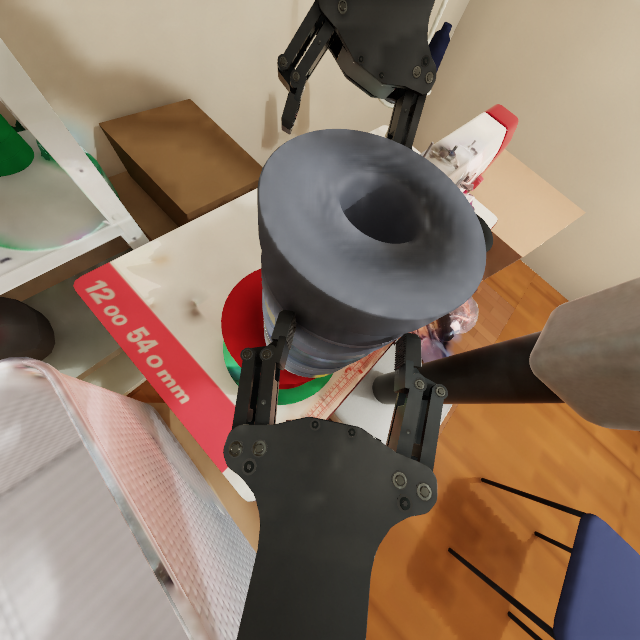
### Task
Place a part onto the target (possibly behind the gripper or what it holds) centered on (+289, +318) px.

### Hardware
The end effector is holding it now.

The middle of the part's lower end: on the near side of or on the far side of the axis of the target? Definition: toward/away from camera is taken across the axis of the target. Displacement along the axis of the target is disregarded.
Near side
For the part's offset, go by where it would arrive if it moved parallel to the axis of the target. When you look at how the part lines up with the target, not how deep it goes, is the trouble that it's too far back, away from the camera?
No
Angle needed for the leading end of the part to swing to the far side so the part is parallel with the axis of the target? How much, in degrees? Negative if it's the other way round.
2
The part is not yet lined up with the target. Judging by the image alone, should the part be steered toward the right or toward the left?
Toward the left
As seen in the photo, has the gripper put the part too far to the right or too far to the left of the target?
It has put it too far to the right.
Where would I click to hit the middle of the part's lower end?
(312, 330)
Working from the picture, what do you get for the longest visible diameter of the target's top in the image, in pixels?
128 px
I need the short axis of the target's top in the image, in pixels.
119 px
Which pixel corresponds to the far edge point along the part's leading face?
(325, 292)
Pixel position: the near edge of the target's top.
(264, 380)
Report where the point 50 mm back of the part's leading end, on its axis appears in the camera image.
(320, 315)
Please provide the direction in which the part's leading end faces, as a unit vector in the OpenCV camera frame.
[-0.22, 0.37, 0.90]
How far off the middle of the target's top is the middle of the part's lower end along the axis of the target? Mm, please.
Can't tell exactly at this size: roughly 0 to 30 mm. A closer look would settle it.
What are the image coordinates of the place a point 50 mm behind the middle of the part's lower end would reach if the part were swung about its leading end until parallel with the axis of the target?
(319, 316)
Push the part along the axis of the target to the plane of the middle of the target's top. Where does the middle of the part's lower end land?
(311, 331)
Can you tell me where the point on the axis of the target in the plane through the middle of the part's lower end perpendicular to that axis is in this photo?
(289, 316)
